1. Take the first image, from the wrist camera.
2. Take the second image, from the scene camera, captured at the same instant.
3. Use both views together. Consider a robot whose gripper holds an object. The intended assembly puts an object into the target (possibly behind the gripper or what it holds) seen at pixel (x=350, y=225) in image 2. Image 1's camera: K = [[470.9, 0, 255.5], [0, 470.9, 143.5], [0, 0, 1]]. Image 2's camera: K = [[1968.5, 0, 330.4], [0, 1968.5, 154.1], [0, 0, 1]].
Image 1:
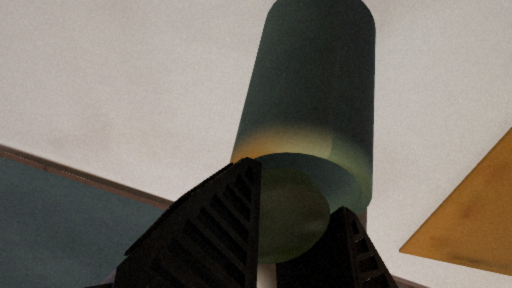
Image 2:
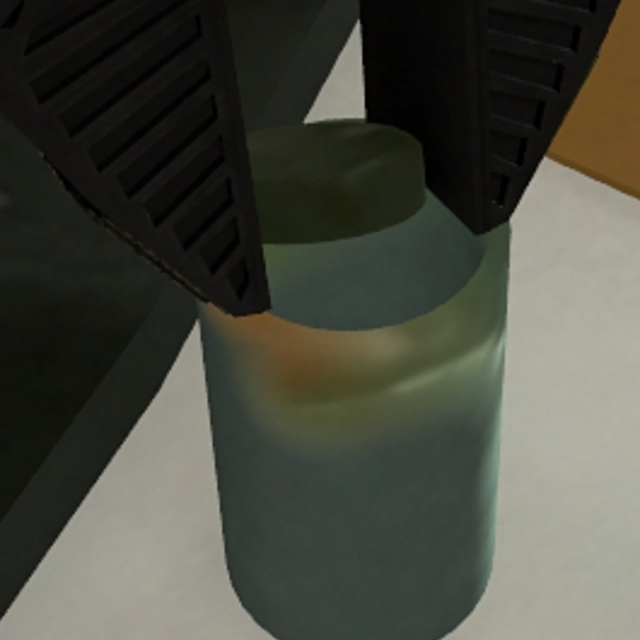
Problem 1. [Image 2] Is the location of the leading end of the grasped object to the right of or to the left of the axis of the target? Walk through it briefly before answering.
Leading end at (313, 209), target at (350, 225)
Gap along the axis ≈ 7.2 mm
Pushed straight in, it lands at (315, 252)
Its miss has a component of 36.0 px to the left
Scale that way ≈ 8.52 px/mm
Offset = 36.0 / 8.52 = 4.2 mm
Answer: Left
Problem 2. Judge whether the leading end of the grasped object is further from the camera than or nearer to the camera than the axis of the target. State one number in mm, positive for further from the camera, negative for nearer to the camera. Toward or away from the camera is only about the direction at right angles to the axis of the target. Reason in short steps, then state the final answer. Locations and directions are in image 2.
Image 2: leading end at (313, 209), target at (350, 225)
Image 1: leading end at (272, 208), target at (297, 191)
Let g be the gap along the axis, d the offset away from image 2's camera, and s the offset to the right in image 2
s ≈ -4.2 mm
In image 2 it looks 2.0 mm out along the axis: 0.69 g + 0.72 d + 0.01 s = 2.0
In image 1 it looks 5.2 mm out along the axis: 0.84 g - 0.27 d + 0.47 s = 5.2
Solving: g = 7.2 mm, d = -4.1 mm
Answer: -4.1
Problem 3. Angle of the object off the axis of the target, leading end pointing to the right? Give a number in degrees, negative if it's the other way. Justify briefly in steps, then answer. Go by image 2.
Leading end at (313, 209)
10 mm back along its center line: (305, 124)
If it were straight, that would be at (310, 146)
The difference has a component of 4.6 px to the left
At about 8.95 px/mm, that's 4.6 / 8.95 = 0.5 mm
Its back end leans asin(0.5 / 10) = 3° that way, so its leading end points to the right
Answer: +3
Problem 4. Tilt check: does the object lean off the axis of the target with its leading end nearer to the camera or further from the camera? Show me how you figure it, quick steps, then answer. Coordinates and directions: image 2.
If it were straight, the object would be seen about 44° from end-on
It's seen about 73° from end-on
Its back end leans 73 - 44 = 29° further from the camera, so its leading end points nearer to the camera
Answer: Nearer
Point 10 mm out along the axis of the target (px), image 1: (292, 225)
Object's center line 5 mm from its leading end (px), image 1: (277, 222)
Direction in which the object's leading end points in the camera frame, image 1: [-0.24, -0.56, 0.79]
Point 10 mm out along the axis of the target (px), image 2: (348, 164)
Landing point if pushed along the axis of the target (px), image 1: (276, 184)
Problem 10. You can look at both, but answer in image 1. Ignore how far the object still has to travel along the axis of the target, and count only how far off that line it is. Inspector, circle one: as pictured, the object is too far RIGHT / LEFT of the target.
Left
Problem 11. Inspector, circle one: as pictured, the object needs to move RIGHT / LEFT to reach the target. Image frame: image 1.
Right
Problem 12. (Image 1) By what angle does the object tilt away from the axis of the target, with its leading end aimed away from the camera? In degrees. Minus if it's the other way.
+18
